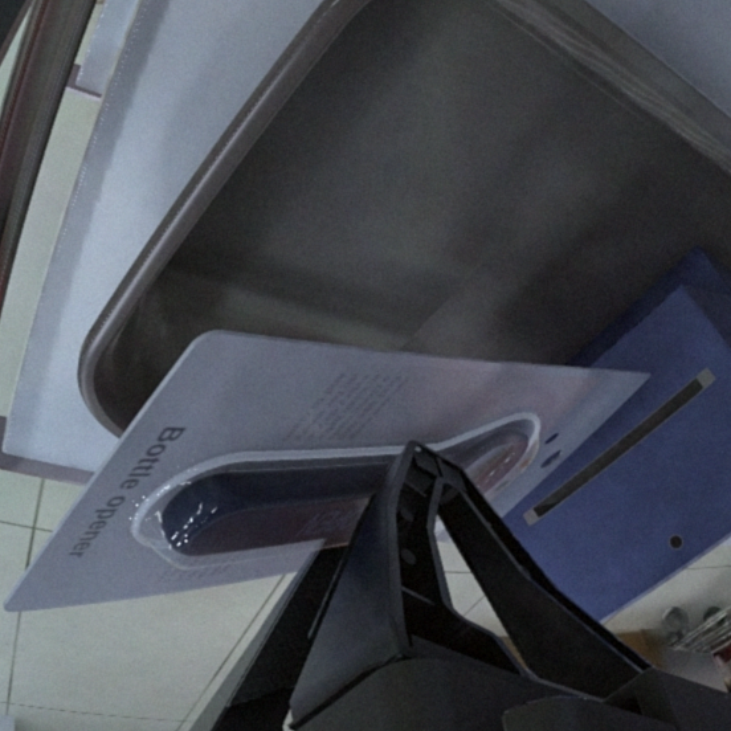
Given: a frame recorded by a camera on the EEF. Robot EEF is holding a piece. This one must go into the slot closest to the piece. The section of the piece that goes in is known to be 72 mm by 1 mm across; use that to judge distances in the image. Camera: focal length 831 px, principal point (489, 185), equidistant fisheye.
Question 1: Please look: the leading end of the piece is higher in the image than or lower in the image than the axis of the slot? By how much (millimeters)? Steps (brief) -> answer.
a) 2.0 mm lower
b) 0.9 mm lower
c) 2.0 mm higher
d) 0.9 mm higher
Leading end at (567, 455), slot at (614, 452)
Gap along the axis ≈ 32.0 mm
Pushed straight in, it lands at (612, 447)
Its miss has a component of 5.9 px toward the top of the picture
Scale that way ≈ 2.98 px/mm
Offset = 5.9 / 2.98 = 2.0 mm
=> c
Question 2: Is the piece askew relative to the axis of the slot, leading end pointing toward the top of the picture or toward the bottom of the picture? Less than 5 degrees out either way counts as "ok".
ok
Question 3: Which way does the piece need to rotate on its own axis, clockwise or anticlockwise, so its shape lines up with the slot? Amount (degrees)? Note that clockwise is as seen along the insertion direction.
5 degrees clockwise
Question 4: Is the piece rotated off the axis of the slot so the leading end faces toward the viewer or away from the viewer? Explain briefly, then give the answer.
If it were straight, the piece would be seen about 29° from end-on
It's seen about 25° from end-on
Its back end leans 29 - 25 = 4° toward the viewer, so its leading end points away from the viewer
=> away
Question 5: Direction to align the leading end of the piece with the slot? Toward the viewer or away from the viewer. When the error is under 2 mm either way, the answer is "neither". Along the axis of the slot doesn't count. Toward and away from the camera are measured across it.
neither
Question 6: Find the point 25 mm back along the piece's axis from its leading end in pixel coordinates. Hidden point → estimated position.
(529, 461)
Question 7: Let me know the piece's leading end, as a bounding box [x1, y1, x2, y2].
[489, 373, 650, 528]
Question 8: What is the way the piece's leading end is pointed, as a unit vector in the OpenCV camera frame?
[0.49, 0.22, 0.84]
